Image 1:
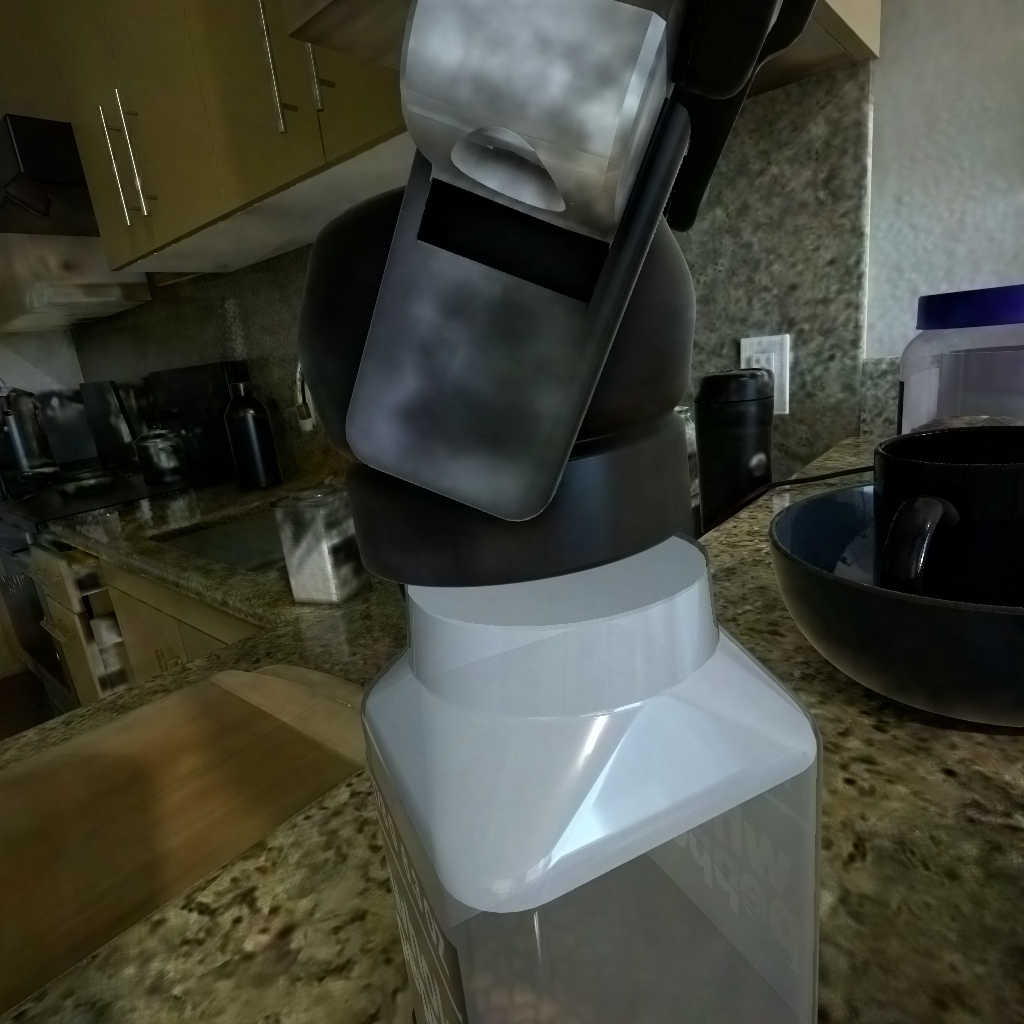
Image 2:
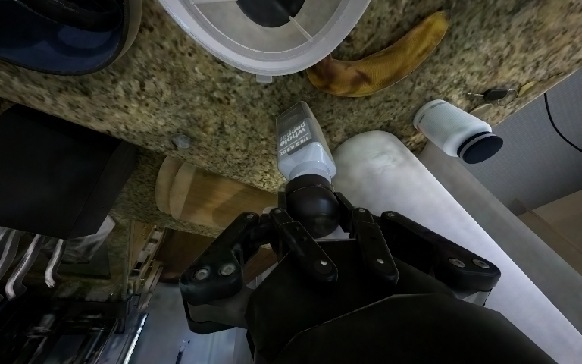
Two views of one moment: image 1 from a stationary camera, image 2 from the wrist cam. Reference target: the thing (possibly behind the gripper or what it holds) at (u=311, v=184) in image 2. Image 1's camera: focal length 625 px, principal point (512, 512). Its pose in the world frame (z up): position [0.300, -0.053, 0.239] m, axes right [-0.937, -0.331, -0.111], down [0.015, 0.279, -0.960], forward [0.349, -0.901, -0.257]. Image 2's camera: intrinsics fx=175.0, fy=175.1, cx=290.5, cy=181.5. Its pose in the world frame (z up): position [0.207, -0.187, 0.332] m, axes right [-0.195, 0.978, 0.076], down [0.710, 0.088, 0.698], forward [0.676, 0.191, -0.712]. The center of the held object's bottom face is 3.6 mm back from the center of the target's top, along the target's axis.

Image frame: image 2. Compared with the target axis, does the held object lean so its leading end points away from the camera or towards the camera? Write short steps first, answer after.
If it were straight, the held object would be seen about 48° from end-on
It's seen about 51° from end-on
Its tail end leans 51 - 48 = 3° away from the camera, so its leading end points towards the camera
Answer: towards
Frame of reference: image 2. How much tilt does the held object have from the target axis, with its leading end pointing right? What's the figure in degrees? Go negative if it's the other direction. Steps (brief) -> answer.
Leading end at (307, 190)
30 mm back along its center line: (311, 215)
If it were straight, that would be at (312, 214)
The difference has a component of 0.9 px left
At about 1.12 px/mm, that's 0.9 / 1.12 = 0.8 mm
Its tail end leans asin(0.8 / 30) = 2° that way, so its leading end points right
Answer: 2
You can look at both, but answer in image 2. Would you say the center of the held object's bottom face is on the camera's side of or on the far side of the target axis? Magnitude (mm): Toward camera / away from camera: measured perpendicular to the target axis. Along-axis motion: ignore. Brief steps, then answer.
Image 2: leading end at (307, 190), target at (311, 184)
Image 1: leading end at (525, 529), target at (553, 560)
Let g be the gap along the axis, d the offset away from image 2's camera, and s the offset to the right in image 2
s ≈ -4.7 mm
In image 2 it looks 4.8 mm out along the axis: 0.73 g + 0.69 d + 0.01 s = 4.8
In image 1 it looks -3.6 mm across the axis (right is positive): -0.99 d + 0.1 s = -3.6
Solving: g = 3.7 mm, d = 3.2 mm
Answer: far side, 3.2 mm
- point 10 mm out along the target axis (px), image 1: (546, 491)
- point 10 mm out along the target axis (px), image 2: (312, 191)
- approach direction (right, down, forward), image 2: [-0.08, -0.70, 0.71]
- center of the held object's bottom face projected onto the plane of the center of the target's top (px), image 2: (307, 187)
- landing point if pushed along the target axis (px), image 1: (527, 552)
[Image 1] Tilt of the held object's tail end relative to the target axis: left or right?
left
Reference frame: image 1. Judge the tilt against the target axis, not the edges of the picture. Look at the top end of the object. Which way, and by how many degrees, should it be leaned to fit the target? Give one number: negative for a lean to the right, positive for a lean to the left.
-3°
